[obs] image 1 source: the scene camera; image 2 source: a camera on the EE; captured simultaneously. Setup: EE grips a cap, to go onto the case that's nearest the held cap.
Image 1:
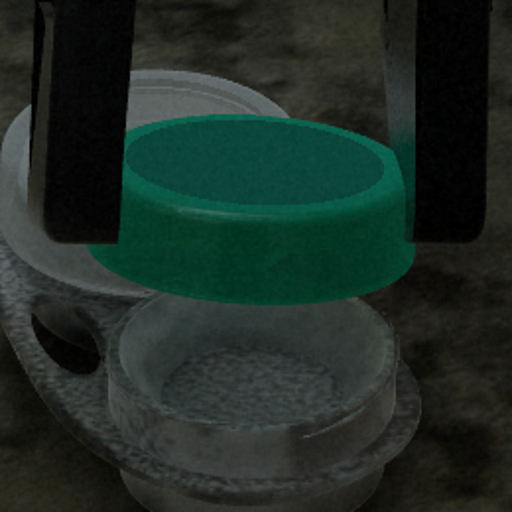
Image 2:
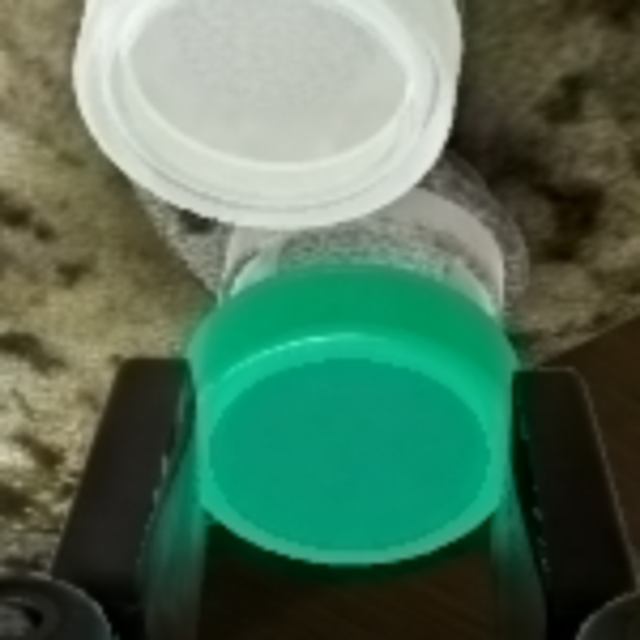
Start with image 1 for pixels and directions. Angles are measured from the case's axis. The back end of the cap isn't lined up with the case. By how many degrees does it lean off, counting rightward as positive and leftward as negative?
+3°
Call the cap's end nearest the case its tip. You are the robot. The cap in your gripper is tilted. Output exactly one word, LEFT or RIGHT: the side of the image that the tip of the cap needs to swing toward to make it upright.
RIGHT
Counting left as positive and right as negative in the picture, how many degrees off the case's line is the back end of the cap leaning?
-3°
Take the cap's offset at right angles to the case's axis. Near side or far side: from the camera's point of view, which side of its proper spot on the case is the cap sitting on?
Far side
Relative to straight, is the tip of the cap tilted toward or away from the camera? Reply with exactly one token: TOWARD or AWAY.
TOWARD
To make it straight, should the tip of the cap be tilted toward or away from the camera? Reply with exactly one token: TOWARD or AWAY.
AWAY
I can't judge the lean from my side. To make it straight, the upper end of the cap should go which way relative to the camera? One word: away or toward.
toward
